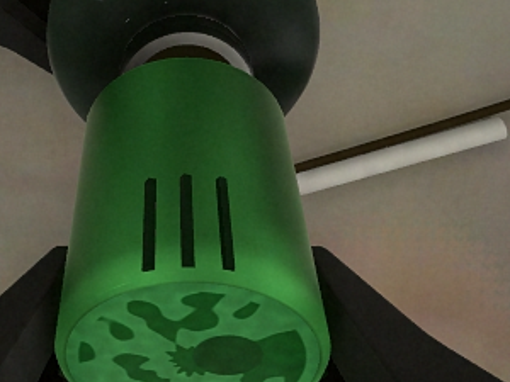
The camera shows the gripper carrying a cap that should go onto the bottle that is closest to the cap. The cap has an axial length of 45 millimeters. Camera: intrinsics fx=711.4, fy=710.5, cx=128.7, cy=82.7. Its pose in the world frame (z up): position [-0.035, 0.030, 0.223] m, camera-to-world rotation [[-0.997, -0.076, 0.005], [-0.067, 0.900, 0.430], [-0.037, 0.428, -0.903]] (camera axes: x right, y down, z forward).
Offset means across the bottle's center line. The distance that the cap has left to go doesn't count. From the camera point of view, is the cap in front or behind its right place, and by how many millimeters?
Behind, 5.5 mm
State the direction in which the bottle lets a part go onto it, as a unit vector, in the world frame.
[0.00, 0.00, -1.00]
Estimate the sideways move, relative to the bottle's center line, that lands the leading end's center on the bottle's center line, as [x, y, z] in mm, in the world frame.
[0.0, -5.6, 0.0]
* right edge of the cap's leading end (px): (285, 132)
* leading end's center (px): (184, 137)
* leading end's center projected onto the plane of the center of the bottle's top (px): (183, 123)
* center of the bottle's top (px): (186, 97)
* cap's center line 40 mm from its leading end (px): (190, 328)
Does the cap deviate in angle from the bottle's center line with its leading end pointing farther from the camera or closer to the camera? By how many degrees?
closer, 11 degrees
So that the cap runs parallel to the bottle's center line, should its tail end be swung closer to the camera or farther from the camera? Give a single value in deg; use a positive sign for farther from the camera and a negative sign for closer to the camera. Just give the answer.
-11
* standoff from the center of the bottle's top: 5.4 mm
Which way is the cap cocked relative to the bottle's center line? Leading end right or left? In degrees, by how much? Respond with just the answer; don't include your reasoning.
right, 1 degree
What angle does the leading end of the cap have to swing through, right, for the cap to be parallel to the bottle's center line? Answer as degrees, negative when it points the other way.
-1
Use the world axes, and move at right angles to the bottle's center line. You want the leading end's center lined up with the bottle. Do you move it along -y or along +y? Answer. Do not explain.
-y
